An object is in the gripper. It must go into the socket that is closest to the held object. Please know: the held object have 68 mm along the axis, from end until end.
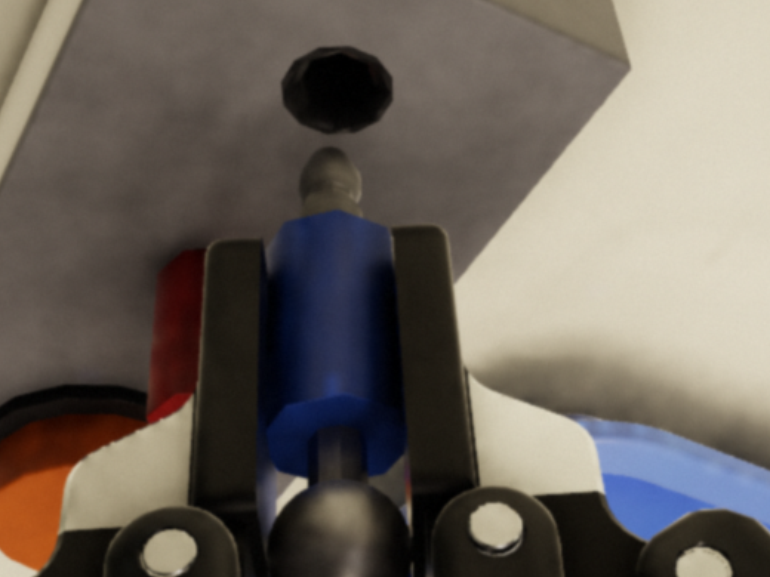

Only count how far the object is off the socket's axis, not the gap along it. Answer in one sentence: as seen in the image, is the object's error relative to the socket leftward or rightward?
Its error is leftward.
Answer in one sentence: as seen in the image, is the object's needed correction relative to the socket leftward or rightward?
Its needed correction is rightward.
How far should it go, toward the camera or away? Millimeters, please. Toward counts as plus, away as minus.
+2.4 mm
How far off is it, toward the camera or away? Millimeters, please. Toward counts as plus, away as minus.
-2.4 mm
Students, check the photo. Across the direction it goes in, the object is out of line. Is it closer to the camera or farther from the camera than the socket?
Farther
